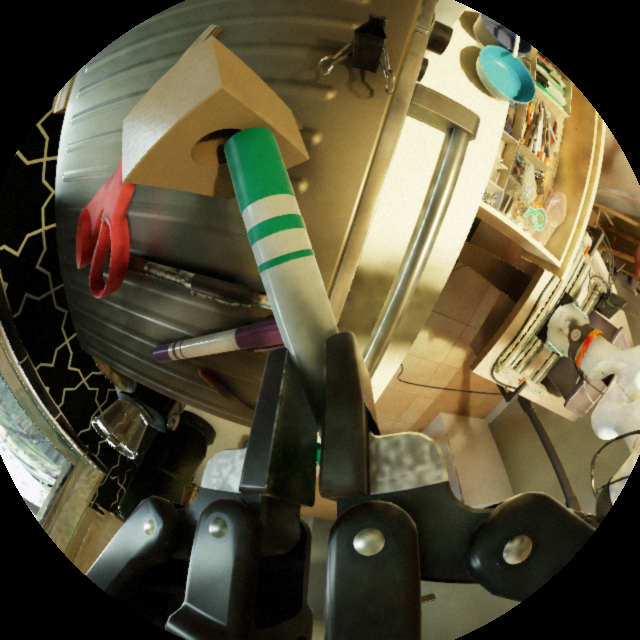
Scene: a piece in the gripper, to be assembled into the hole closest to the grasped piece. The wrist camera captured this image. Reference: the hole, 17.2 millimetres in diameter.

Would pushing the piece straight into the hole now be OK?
No. Move the piece 7.8 mm to the left. Then push it straight in.
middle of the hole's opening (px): (221, 148)
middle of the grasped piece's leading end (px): (249, 142)
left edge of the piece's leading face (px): (224, 150)
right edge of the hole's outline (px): (251, 139)
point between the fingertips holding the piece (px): (323, 363)
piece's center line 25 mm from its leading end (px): (272, 218)
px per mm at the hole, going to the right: 3.6
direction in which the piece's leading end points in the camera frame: [-0.31, -0.94, -0.16]
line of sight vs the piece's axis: 54°
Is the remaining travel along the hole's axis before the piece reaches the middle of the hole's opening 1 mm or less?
yes
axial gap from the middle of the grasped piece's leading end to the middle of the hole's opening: 0.3 mm
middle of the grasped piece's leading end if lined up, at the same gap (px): (221, 149)
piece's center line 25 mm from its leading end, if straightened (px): (271, 218)
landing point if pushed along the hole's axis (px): (249, 142)
